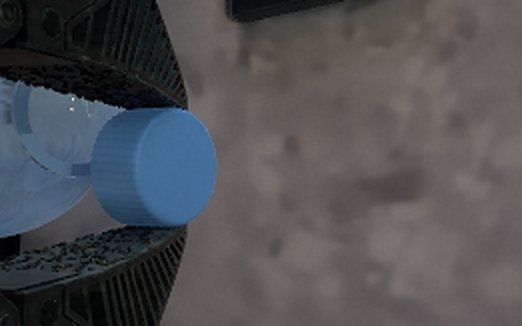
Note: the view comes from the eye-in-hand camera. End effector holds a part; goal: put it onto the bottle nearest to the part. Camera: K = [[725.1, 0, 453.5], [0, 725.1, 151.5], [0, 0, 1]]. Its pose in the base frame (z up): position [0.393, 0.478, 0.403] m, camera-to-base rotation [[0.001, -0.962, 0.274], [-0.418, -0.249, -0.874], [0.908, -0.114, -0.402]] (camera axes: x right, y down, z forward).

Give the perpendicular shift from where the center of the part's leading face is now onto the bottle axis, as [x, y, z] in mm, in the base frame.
[13.5, 9.0, 0.0]
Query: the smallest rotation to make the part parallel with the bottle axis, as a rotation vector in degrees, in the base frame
[-5, 4, 0]
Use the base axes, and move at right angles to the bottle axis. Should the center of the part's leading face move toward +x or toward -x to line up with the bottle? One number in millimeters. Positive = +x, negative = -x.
+13.5
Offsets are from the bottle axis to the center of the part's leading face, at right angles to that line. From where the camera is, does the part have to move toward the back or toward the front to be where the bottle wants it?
front
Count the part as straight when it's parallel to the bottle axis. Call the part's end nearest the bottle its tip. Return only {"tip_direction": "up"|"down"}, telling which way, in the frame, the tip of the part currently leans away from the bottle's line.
{"tip_direction": "up"}
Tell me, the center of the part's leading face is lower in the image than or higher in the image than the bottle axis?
lower
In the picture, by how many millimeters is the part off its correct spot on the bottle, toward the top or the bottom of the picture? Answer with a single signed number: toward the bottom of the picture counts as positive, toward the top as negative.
+15.9 mm
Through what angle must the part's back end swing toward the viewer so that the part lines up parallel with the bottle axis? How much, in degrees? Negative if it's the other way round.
+3
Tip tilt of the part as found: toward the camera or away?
As found, the tip is tilted 3° toward the camera.
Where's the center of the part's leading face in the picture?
(137, 167)
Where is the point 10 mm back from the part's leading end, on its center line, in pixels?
(168, 167)
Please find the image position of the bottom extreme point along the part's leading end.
(144, 224)
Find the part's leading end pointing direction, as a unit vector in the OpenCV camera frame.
[-0.94, 0.02, 0.34]
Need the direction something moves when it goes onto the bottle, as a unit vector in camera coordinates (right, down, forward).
[-0.91, 0.11, 0.40]
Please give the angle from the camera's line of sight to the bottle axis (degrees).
41
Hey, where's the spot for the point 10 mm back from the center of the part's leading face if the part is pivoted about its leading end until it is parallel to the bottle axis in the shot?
(166, 163)
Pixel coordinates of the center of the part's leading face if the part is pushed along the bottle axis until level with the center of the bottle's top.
(122, 169)
